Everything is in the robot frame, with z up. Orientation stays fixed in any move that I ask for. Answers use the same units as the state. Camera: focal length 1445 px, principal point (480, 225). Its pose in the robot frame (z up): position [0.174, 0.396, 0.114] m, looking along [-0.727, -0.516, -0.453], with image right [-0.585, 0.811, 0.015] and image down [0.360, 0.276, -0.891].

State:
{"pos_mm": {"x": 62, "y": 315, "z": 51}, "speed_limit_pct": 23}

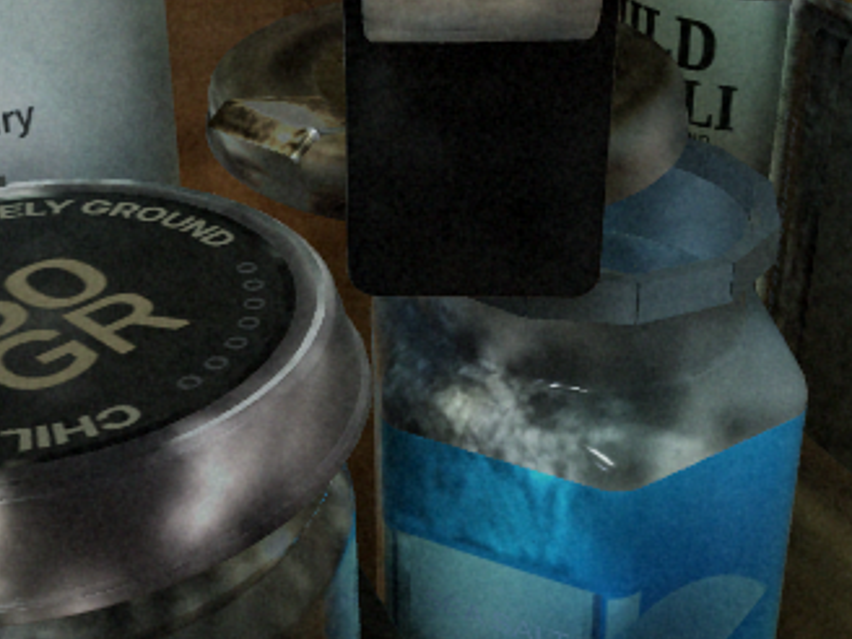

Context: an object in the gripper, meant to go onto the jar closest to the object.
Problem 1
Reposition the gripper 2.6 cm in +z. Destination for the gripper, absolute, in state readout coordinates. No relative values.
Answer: {"x": 62, "y": 315, "z": 77}
